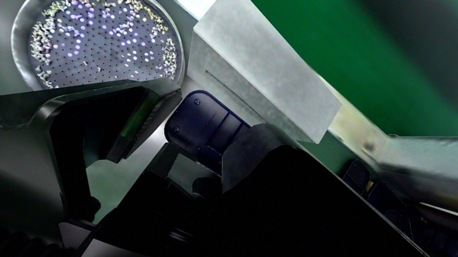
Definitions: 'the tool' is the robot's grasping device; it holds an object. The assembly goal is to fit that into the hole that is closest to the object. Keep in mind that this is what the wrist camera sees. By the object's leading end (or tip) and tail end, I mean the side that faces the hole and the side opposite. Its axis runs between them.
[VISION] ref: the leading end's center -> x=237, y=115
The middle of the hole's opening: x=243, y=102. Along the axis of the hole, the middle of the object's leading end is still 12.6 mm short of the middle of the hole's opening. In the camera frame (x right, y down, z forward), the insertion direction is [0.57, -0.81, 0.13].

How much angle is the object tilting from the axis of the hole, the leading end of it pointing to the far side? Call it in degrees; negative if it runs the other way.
1
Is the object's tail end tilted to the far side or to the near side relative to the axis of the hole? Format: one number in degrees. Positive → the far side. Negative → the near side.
-1
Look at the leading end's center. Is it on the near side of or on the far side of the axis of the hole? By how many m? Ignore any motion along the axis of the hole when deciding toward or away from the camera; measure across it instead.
Hard to tell from this view: somewhere between 0.0120 m to the near side and 0.0020 m to the near side. I'd look again from closer, or from another side.
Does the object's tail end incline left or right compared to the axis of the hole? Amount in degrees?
0°
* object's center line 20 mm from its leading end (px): x=220, y=139
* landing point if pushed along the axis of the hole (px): x=247, y=101
